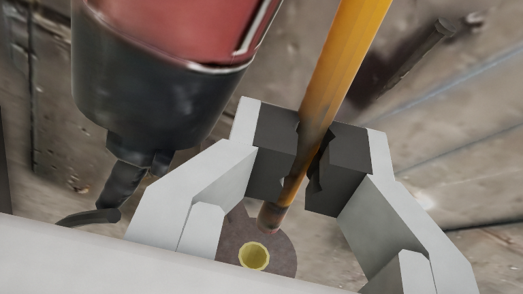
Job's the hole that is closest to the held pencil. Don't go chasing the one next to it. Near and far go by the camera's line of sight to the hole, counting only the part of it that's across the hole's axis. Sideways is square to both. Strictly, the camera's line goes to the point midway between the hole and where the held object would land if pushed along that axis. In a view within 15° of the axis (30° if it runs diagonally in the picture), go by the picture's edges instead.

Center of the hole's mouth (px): [254, 256]
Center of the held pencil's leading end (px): [266, 225]
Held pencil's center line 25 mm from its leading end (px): [285, 183]
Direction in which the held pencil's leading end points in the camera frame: [-0.21, 0.65, 0.73]
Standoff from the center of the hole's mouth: 32.1 mm
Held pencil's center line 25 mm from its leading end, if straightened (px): [284, 183]
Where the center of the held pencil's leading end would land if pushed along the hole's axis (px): [250, 265]
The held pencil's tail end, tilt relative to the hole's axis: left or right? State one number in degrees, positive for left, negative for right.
-1
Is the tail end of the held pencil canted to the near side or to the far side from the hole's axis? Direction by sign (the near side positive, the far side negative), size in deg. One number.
0
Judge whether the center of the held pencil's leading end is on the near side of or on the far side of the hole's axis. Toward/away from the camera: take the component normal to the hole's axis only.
Near side
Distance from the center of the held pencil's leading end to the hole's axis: 4.4 mm
